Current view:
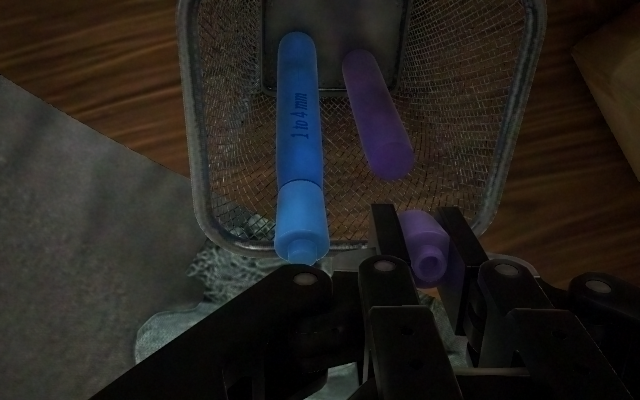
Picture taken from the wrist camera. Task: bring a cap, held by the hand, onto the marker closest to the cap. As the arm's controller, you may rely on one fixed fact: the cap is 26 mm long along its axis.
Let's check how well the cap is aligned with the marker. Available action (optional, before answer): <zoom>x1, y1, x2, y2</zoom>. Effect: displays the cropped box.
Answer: <zoom>250, 100, 520, 370</zoom>
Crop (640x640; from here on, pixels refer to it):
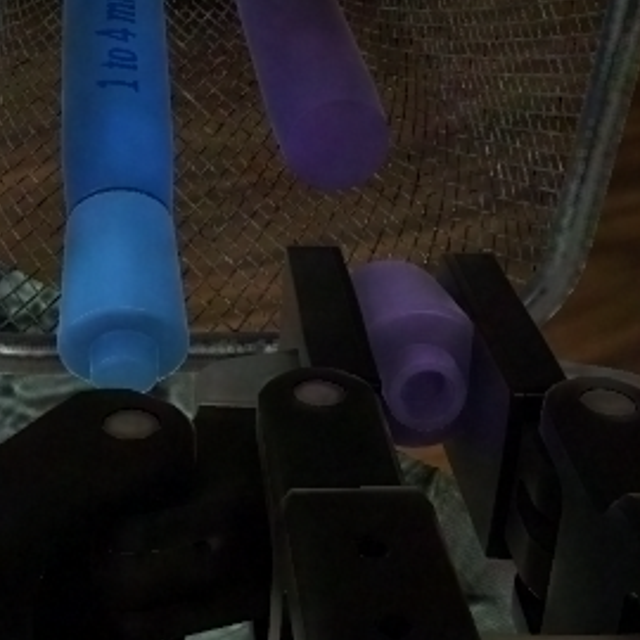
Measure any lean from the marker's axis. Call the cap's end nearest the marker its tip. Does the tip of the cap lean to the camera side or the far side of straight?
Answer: It leans to the far side, by 17.0°.
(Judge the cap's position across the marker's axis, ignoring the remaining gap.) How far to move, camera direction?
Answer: 9.2 mm toward the camera.
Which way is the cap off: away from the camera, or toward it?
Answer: away
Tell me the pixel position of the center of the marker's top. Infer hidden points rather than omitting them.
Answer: [337, 146]
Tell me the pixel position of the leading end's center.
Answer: [385, 314]
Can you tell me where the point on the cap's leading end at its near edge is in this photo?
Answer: [367, 260]
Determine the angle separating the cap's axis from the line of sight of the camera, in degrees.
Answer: 23.1°
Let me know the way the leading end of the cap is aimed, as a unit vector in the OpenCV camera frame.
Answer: [-0.01, -0.30, 0.95]
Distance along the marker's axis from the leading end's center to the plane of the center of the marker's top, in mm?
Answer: 28.5 mm
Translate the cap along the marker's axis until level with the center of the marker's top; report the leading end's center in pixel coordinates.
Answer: [349, 197]
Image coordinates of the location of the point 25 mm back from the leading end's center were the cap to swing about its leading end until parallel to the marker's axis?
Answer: [426, 448]
